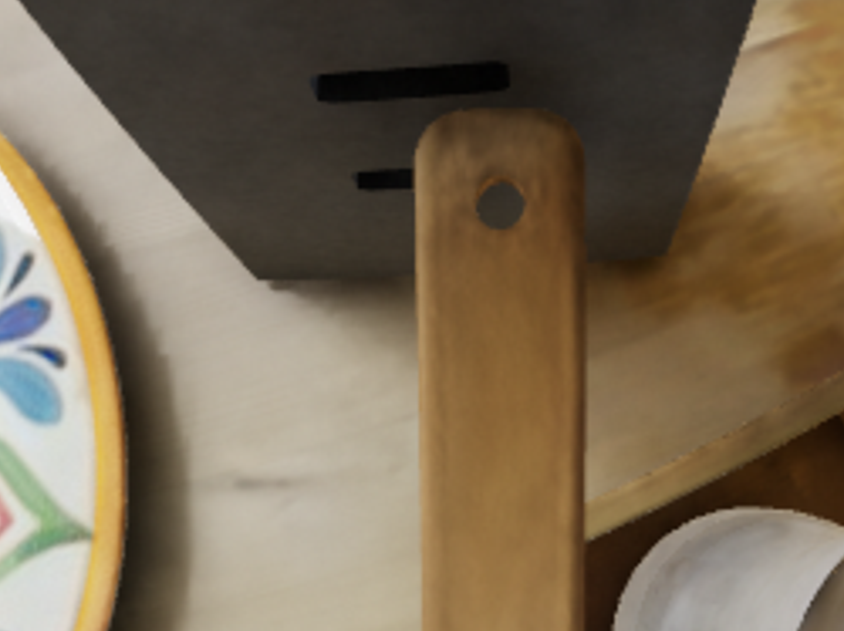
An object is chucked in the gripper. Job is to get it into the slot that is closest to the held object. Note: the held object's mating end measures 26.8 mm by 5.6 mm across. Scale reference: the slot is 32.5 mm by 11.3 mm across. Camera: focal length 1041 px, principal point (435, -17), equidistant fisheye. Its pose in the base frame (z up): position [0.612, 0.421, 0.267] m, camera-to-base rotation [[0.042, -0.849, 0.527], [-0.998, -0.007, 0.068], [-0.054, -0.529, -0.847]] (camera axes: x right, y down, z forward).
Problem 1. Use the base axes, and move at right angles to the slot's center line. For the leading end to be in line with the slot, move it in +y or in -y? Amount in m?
0.014 m +y

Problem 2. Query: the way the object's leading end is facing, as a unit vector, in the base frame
[0.99, 0.02, 0.14]

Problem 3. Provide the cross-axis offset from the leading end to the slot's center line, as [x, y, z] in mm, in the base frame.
[-1.1, 14.2, -0.3]

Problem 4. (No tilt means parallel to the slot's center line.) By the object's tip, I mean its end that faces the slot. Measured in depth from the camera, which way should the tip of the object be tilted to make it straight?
Away from the camera

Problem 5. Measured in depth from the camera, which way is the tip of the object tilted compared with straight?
Toward the camera

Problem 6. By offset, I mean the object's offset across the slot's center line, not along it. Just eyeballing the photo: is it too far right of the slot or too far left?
It's too far right.

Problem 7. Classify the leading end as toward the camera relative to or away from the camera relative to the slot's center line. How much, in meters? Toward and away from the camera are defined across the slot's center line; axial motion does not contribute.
0.001 m toward

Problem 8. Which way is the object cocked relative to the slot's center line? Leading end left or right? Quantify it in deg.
3° right

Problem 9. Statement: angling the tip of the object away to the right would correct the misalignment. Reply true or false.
false

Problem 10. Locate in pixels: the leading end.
(499, 113)

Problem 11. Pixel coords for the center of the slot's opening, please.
(410, 83)

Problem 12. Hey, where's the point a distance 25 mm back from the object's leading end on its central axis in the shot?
(500, 267)

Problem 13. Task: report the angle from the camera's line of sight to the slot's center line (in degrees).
63

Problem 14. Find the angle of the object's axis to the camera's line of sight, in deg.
73

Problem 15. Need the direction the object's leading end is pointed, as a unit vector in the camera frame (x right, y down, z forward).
[0.01, -0.91, 0.41]

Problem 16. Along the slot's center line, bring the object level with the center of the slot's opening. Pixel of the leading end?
(496, 77)
